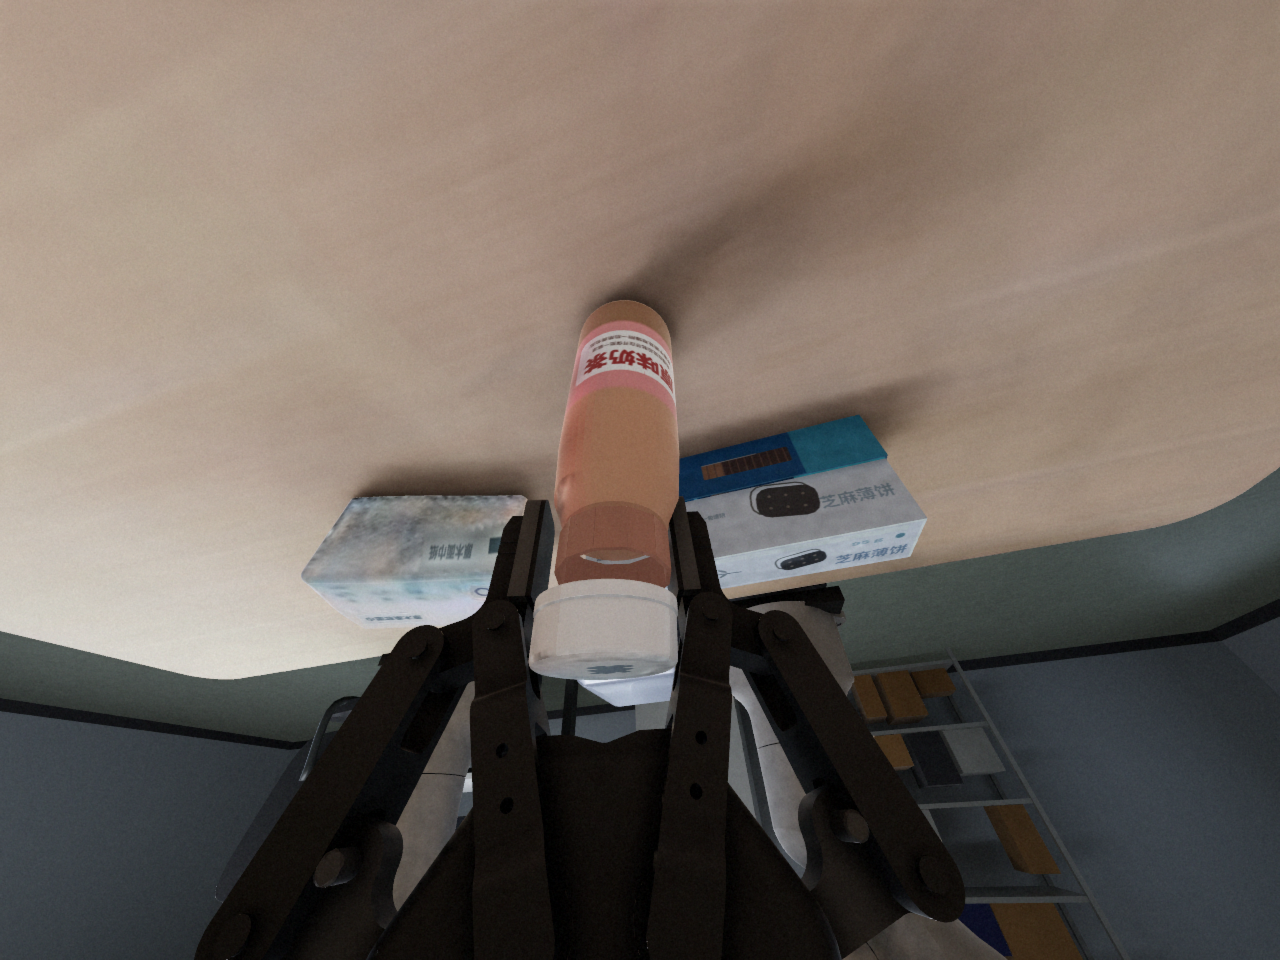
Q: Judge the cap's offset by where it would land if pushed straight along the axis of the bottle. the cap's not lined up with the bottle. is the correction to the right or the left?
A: to the right
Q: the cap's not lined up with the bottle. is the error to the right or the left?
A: to the left
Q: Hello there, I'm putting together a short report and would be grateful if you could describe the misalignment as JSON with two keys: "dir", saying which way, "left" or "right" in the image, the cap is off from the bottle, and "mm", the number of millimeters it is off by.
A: {"dir": "left", "mm": 1.8}
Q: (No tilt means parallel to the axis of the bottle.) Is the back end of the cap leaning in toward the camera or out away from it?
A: away
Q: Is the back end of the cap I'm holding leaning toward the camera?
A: No.
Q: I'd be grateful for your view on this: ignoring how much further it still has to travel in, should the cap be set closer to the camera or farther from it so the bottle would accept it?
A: closer
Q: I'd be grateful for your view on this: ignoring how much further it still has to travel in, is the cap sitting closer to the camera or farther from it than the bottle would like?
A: farther
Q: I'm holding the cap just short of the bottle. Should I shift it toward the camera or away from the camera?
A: I should shift it toward the camera.
